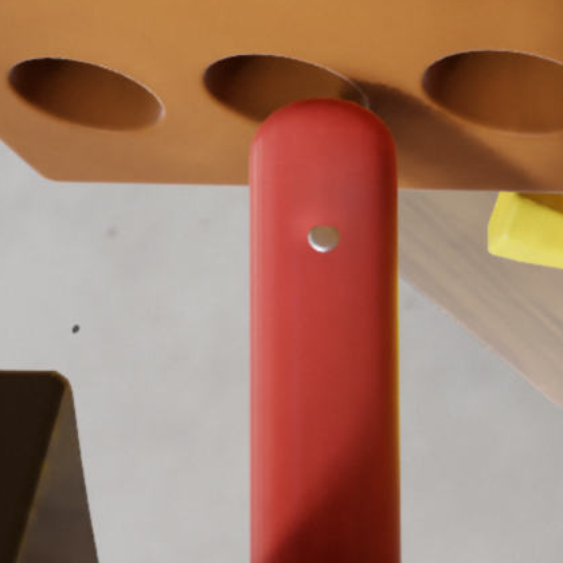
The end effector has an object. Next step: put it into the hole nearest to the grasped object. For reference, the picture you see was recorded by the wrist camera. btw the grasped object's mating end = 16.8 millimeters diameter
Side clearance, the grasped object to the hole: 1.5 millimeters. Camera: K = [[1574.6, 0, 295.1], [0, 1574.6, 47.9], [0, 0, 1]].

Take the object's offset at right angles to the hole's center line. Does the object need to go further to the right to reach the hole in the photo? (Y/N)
N
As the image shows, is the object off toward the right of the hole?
Yes
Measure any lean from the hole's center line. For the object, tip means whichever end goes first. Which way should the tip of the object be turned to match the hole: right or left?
Right
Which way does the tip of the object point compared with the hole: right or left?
Left
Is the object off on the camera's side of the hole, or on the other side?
the camera's side
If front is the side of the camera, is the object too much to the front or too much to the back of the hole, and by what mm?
Too much to the front, 5.4 mm.
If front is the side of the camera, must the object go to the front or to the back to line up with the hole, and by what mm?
To the back, 5.4 mm.
